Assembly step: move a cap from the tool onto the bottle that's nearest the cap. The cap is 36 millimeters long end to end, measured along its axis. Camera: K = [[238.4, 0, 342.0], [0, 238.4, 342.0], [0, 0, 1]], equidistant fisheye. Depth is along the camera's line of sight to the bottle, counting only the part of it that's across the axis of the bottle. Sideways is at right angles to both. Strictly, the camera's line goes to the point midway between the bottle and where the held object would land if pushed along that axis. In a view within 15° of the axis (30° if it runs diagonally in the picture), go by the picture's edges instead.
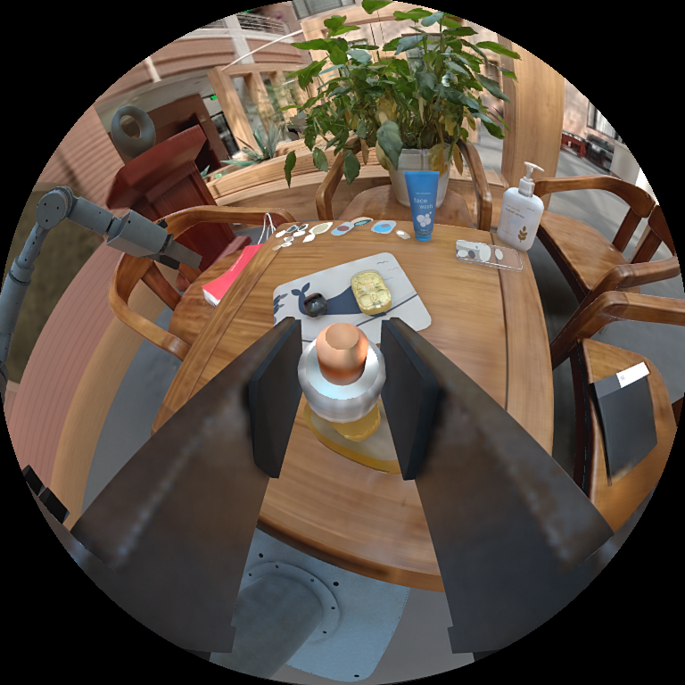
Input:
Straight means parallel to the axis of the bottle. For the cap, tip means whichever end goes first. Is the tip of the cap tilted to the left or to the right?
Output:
The tip is tilted to the left.
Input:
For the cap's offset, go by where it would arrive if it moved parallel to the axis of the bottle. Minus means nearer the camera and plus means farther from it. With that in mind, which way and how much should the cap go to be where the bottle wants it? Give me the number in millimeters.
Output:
-3 mm
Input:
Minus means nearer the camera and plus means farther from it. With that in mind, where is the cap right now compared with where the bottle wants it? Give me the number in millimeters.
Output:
+3 mm
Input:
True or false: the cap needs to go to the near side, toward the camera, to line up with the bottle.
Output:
True
